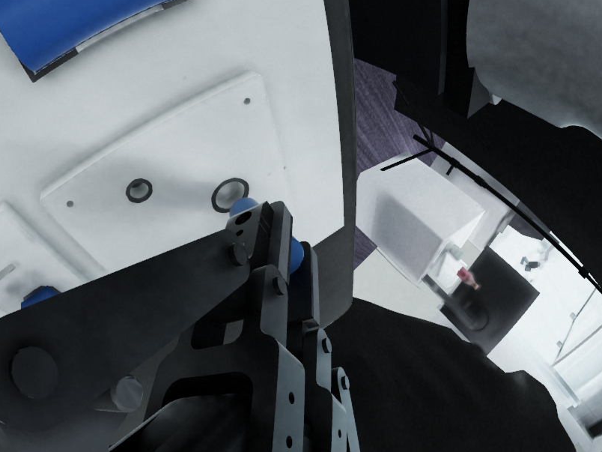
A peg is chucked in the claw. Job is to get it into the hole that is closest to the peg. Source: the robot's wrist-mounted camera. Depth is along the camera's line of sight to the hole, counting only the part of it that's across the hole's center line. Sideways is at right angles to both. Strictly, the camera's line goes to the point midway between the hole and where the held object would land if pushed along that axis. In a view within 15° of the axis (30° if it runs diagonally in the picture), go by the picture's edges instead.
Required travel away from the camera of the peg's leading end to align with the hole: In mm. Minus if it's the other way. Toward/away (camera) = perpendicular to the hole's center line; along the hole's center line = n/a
0

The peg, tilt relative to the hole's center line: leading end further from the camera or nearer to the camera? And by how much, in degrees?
further, 22 degrees

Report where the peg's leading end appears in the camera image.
(244, 212)

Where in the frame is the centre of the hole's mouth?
(230, 195)

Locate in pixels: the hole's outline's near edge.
(223, 186)

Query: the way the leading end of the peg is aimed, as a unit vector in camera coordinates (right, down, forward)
[-0.29, -0.36, 0.88]

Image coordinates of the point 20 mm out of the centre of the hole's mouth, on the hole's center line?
(248, 218)

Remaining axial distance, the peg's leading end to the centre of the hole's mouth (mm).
16 mm

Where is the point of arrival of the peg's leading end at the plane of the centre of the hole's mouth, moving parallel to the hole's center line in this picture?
(231, 195)

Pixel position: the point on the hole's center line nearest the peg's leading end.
(244, 213)

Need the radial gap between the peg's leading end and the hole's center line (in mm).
0 mm
